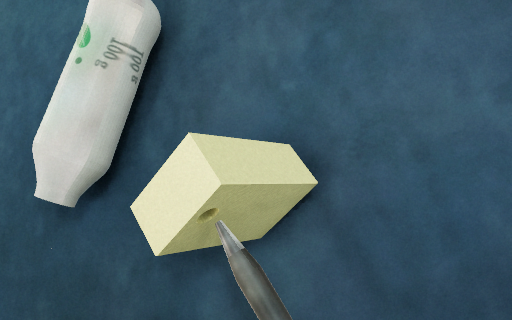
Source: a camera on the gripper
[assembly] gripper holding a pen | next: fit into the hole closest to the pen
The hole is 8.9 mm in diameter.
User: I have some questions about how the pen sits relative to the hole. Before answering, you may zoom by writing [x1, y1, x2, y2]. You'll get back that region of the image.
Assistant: [160, 170, 290, 300]
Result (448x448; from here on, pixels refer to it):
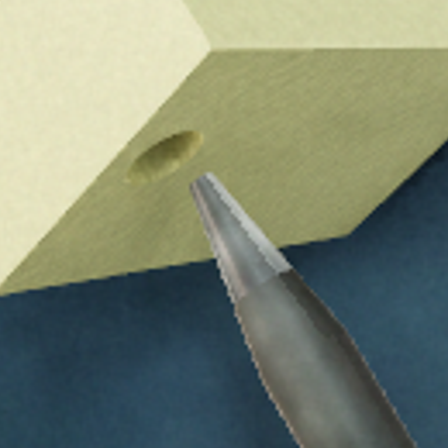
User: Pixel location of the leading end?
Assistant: [200, 180]
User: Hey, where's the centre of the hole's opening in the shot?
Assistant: [164, 158]
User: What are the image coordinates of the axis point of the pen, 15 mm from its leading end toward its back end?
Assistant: [274, 305]
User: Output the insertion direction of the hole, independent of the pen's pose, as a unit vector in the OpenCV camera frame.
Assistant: [-0.52, -0.74, 0.42]
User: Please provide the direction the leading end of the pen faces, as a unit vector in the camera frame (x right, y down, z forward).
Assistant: [-0.52, -0.79, 0.31]
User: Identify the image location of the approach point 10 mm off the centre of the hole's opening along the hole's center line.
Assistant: [212, 238]
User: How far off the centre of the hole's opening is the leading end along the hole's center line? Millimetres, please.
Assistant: 2.8 mm
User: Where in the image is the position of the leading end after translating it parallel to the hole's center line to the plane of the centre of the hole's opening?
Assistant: [187, 159]
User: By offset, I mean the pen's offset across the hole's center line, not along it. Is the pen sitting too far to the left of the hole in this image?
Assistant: No
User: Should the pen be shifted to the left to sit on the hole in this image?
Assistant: Yes
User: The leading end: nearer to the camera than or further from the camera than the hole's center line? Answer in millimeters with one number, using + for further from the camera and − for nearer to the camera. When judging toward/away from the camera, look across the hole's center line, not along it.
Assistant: +3.5
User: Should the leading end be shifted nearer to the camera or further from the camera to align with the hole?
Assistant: nearer
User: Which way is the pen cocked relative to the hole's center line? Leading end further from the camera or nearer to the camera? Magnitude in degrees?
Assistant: 7.0° nearer
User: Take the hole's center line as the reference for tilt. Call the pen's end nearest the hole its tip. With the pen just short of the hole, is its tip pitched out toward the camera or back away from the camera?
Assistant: Out toward the camera
